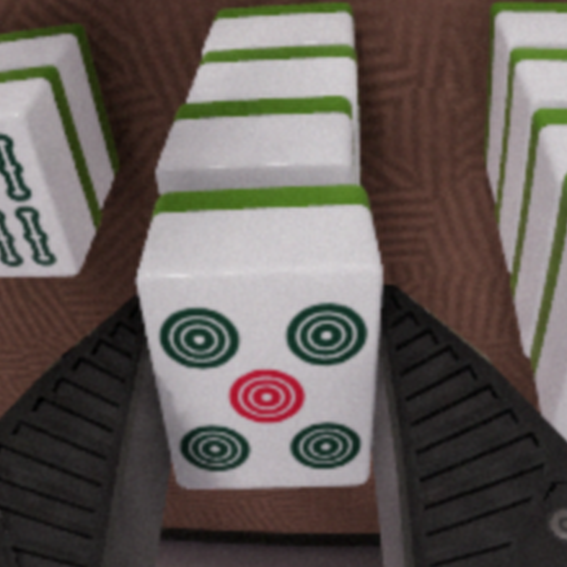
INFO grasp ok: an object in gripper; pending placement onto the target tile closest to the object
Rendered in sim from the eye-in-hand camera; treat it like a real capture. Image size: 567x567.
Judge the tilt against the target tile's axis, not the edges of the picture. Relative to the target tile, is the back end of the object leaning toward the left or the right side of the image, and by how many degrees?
Toward the right side, 4 degrees
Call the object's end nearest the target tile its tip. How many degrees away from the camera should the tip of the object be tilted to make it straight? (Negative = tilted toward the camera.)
-7°
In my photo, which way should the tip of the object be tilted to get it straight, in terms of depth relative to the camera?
Toward the camera
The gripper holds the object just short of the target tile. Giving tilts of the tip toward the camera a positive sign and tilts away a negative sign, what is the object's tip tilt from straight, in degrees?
-7°
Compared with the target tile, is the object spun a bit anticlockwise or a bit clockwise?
clockwise
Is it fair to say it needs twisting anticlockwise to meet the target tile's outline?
Yes
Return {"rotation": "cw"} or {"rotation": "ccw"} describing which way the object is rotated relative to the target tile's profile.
{"rotation": "cw"}
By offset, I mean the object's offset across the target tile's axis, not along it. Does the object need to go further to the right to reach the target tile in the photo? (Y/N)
N
